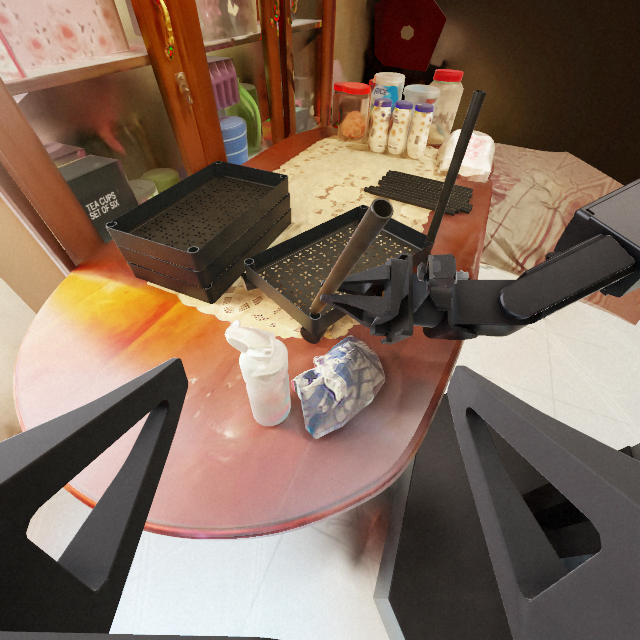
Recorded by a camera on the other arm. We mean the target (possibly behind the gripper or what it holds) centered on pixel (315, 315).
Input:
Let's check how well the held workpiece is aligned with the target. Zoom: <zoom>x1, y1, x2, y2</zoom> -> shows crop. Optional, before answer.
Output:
<zoom>280, 250, 380, 350</zoom>
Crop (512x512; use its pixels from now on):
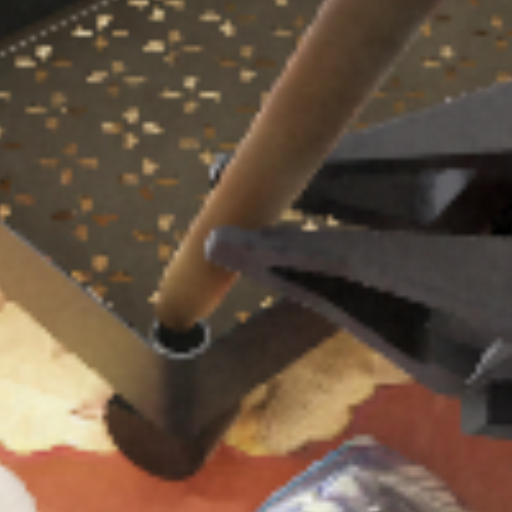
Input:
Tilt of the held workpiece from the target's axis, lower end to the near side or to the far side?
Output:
far side
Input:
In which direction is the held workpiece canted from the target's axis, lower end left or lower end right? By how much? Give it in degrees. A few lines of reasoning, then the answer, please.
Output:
Lower end at [177, 308]
50 mm back along its center line: [214, 252]
If it were straight, that would be at [179, 175]
The difference has a component of 36.0 px right
At about 3.88 px/mm, that's 36.0 / 3.88 = 9.3 mm
Its top leans asin(9.3 / 50) = 11° that way, so its lower end points left
Final answer: 11° left
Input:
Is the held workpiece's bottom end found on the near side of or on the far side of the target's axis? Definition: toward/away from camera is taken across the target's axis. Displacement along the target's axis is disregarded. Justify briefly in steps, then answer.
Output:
Lower end at [177, 308], target at [180, 335]
Gap along the axis ≈ 3.6 mm
Pushed straight in, it lands at [177, 317]
Its miss has a component of 17.8 px to the far side
Scale that way ≈ 2.55 px/mm
Offset = 17.8 / 2.55 = 7.0 mm
Final answer: far side
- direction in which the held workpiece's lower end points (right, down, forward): [-0.21, 0.25, 0.95]
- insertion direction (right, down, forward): [-0.02, 0.67, 0.74]
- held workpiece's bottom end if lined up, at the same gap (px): [180, 326]
